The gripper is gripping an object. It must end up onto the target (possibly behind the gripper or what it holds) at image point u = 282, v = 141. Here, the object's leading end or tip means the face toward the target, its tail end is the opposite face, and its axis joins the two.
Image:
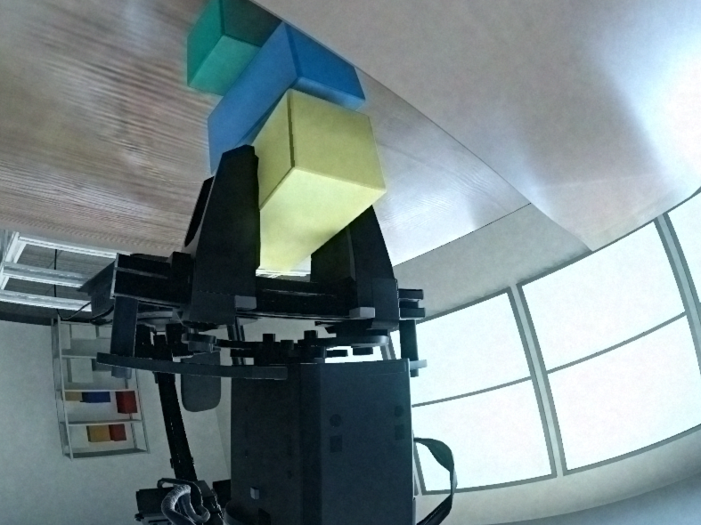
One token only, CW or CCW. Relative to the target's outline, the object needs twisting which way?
CW
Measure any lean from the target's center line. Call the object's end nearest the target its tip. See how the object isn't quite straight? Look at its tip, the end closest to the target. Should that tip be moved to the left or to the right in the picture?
Left
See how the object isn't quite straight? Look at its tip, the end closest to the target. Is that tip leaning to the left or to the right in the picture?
Right
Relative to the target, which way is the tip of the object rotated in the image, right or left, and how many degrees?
Right, 7 degrees
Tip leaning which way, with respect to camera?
Away from the camera.
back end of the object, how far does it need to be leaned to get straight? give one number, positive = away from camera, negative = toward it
+8°
